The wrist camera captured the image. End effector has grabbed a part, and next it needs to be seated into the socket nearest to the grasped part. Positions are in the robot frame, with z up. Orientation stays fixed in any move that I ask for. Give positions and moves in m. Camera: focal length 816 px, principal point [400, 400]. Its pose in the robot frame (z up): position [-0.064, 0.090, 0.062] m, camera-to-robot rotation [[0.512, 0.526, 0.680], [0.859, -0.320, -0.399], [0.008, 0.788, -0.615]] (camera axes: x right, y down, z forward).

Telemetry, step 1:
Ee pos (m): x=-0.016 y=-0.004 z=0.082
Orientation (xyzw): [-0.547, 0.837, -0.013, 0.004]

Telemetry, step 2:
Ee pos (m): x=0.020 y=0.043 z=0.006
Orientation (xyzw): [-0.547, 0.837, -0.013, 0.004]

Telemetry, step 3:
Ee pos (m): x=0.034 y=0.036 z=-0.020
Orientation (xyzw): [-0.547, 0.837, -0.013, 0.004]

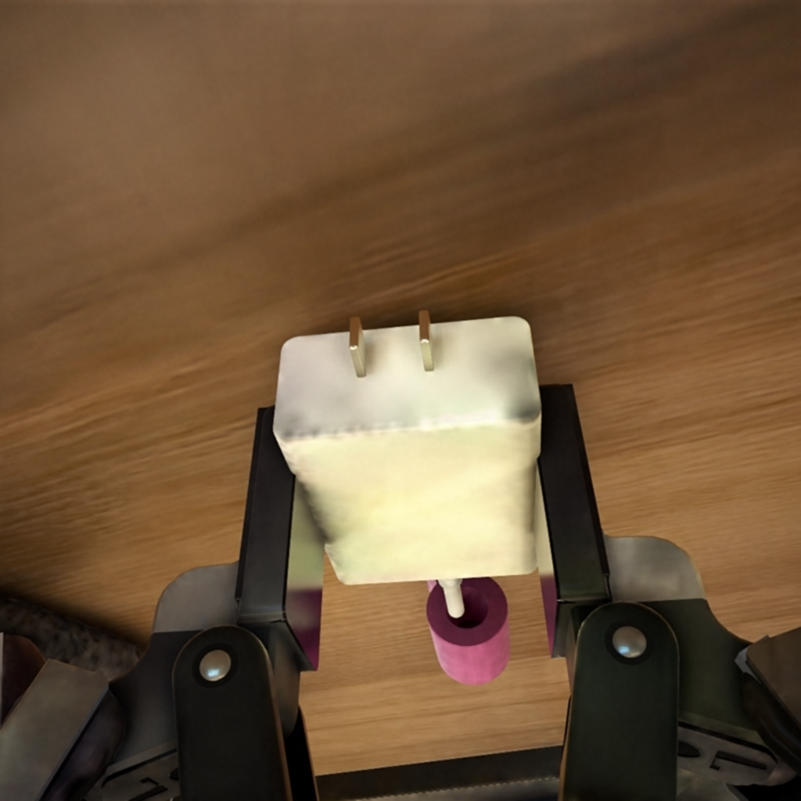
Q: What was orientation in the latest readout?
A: [-0.547, 0.837, -0.013, 0.004]
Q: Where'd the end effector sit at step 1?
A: x=-0.016 y=-0.004 z=0.082
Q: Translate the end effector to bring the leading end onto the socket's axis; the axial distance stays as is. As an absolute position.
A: x=0.035 y=0.038 z=-0.023
